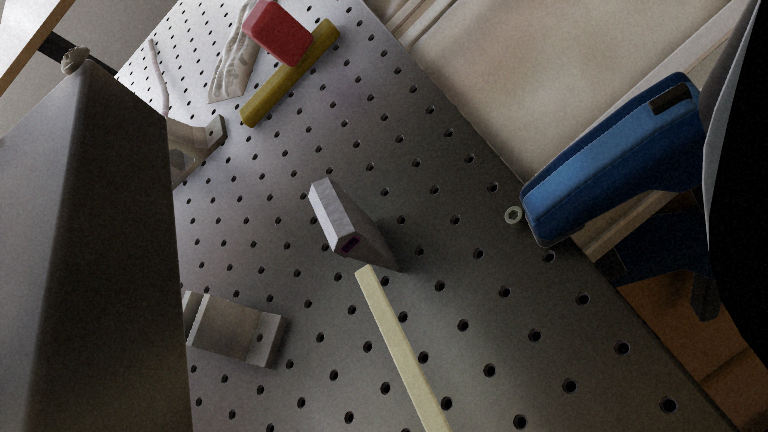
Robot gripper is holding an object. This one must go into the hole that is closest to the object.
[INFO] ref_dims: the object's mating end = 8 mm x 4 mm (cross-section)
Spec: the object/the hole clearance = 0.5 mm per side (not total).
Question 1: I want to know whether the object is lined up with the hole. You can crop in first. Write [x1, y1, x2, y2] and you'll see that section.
[290, 190, 420, 320]
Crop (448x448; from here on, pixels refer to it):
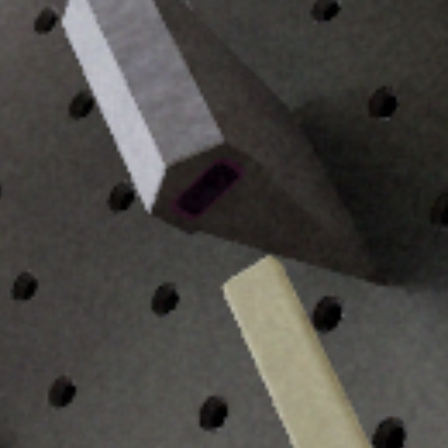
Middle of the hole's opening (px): (207, 189)
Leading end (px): (251, 274)
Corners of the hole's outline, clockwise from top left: (172, 204), (218, 161), (241, 174), (196, 216)
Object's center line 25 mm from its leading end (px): (319, 419)
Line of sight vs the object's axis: 50°
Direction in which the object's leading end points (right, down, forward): [-0.35, -0.63, 0.69]
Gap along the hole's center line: 21 mm
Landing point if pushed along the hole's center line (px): (197, 165)
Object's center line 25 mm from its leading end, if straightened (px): (322, 419)

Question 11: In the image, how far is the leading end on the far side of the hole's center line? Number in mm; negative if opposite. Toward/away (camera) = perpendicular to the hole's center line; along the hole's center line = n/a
-5

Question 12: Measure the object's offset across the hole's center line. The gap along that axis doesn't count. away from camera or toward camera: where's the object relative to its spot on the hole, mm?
toward camera, 5 mm
